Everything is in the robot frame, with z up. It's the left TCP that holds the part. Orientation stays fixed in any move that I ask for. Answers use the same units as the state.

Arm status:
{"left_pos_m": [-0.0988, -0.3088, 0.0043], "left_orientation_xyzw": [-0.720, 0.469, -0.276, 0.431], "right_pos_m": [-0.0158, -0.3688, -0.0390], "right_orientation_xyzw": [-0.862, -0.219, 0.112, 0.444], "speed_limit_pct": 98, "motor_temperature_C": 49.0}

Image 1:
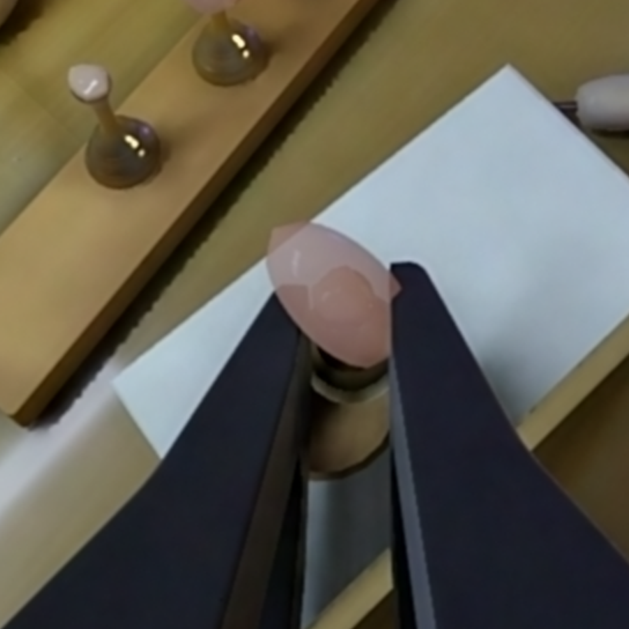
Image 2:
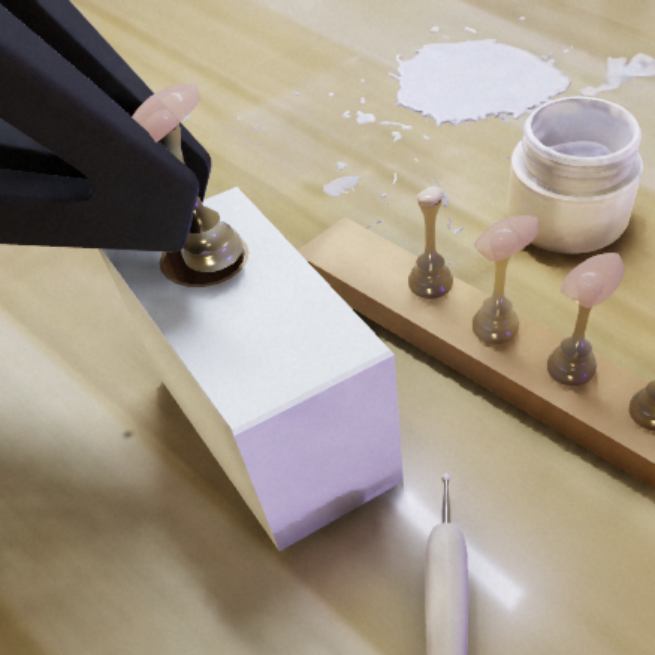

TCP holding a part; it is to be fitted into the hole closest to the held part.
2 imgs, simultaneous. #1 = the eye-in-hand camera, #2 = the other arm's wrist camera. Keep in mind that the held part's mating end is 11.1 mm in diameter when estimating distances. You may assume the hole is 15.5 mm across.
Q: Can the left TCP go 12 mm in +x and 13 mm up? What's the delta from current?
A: [0.0120, 0.0000, 0.0130]
